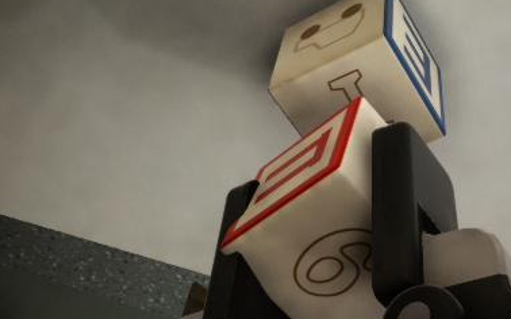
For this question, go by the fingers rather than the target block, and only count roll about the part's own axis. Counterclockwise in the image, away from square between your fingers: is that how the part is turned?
Yes
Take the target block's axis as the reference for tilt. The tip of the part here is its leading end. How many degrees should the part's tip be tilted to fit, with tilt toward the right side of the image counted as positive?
-5°
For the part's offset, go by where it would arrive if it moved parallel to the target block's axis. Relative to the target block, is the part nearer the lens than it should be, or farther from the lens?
Farther
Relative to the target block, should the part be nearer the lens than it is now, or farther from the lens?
Nearer
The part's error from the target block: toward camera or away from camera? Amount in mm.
Away from camera, 8.8 mm.
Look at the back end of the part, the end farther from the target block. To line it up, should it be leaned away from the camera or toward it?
Away
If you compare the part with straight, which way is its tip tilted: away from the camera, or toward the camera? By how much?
Away from the camera, 8 degrees
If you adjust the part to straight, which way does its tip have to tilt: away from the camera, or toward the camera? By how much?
Toward the camera, 8 degrees
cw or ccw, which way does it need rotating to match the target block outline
cw
